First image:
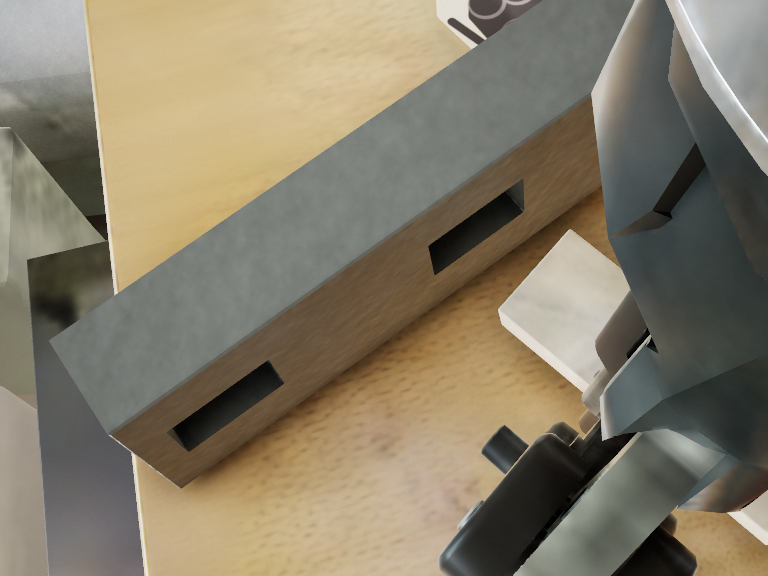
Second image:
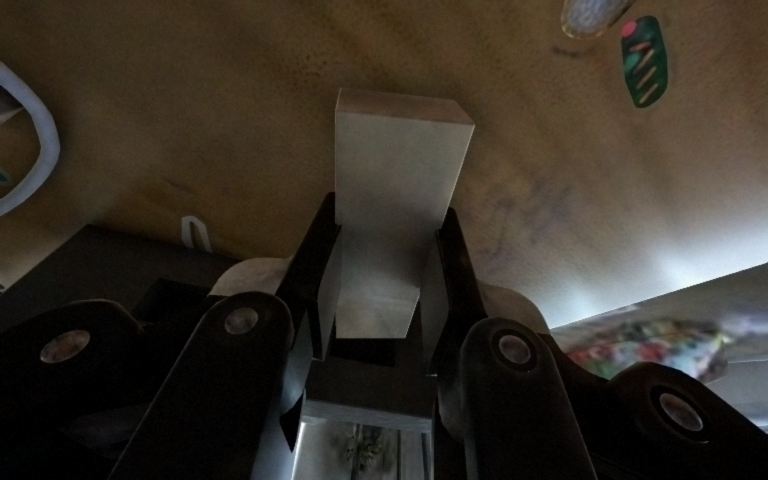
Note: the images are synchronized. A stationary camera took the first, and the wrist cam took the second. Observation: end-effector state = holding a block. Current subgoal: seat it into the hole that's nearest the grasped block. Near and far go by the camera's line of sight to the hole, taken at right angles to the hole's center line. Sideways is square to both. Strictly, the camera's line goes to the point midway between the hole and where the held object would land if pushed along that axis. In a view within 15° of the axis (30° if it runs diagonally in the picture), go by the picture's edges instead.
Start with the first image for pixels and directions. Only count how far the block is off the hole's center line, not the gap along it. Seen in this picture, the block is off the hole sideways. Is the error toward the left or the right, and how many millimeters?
Toward the right, 2.4 mm
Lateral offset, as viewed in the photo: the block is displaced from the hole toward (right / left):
Right
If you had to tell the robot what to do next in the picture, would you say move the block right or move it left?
I'd say move it left.
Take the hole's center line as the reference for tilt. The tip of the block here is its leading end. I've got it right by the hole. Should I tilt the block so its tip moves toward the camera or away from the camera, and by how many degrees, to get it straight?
Tip away from the camera, 7°
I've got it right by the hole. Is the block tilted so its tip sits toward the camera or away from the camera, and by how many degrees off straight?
Tip toward the camera, 7°
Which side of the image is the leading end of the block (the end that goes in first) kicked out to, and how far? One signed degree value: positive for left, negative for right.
10°
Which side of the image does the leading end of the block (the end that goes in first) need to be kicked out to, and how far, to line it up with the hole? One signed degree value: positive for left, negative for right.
-10°
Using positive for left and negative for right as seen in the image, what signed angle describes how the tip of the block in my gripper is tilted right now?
10°
